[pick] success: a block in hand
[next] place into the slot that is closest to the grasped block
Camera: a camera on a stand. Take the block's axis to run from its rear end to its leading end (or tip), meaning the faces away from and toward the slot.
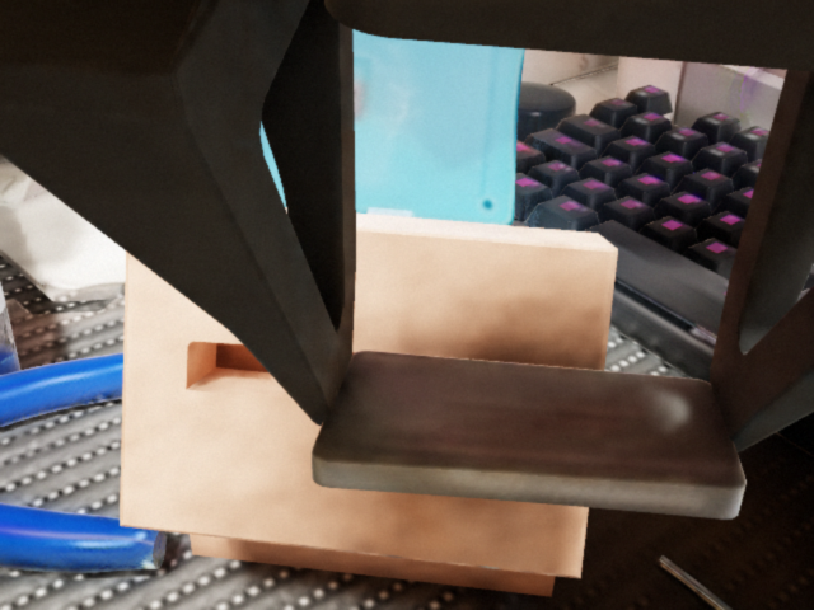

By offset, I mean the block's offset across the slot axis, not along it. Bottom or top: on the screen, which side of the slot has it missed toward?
top
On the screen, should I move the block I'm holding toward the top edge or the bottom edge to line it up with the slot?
bottom
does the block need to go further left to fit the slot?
yes
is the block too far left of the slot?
no
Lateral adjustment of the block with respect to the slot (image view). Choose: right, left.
Left
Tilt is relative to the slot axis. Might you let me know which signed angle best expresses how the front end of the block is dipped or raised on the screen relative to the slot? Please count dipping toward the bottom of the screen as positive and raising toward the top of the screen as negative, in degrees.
-16°
